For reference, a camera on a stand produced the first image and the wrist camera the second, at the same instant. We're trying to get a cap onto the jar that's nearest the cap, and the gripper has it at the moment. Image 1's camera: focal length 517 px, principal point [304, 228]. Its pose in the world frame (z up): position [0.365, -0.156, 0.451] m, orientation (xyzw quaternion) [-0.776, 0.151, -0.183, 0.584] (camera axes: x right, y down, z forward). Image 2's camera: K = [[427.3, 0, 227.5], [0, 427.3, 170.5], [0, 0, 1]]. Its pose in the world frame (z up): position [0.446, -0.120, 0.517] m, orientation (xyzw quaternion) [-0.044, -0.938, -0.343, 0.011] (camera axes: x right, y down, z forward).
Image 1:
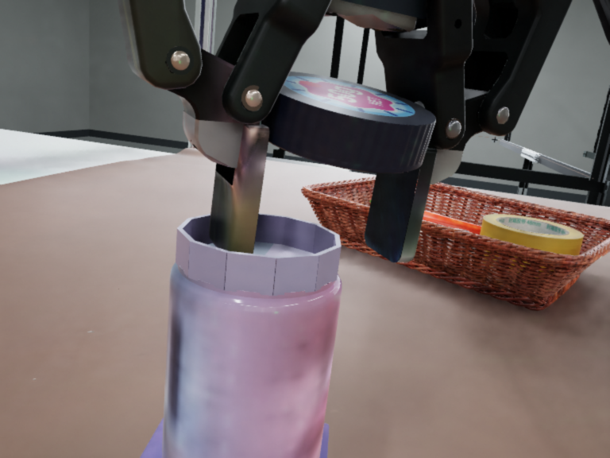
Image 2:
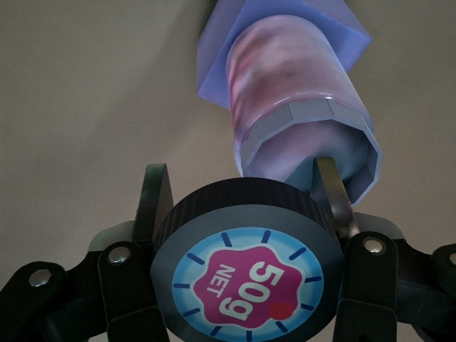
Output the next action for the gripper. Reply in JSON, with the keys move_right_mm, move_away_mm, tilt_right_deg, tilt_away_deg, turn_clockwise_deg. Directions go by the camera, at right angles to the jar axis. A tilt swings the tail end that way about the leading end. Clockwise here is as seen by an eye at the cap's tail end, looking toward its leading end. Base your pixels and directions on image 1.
{"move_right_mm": -18.7, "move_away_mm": -15.7, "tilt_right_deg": -6, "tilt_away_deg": 11, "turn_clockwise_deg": 0}
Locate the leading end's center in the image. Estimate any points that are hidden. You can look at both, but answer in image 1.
[336, 140]
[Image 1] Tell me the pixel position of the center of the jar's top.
[261, 231]
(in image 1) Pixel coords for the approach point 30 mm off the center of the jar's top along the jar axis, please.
[271, 122]
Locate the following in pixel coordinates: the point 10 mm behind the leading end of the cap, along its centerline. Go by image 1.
[344, 107]
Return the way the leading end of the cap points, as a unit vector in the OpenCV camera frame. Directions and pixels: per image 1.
[-0.21, 0.88, 0.43]
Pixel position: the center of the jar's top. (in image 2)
[311, 175]
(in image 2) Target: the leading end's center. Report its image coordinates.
[245, 255]
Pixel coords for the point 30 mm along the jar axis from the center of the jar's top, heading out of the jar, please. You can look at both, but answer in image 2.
[333, 246]
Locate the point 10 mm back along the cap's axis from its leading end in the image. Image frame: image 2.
[247, 279]
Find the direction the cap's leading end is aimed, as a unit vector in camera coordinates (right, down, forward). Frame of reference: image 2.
[-0.02, -0.46, 0.89]
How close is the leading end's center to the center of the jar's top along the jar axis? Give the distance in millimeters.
26.1 mm
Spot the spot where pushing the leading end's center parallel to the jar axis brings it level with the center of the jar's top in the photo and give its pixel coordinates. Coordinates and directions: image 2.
[239, 193]
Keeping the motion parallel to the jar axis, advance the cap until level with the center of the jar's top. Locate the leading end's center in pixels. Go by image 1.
[326, 224]
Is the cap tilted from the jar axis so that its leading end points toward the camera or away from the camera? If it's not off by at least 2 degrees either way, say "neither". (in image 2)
away
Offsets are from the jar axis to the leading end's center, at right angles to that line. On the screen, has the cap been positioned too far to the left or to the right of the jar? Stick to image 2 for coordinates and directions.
It has been positioned too far to the left.
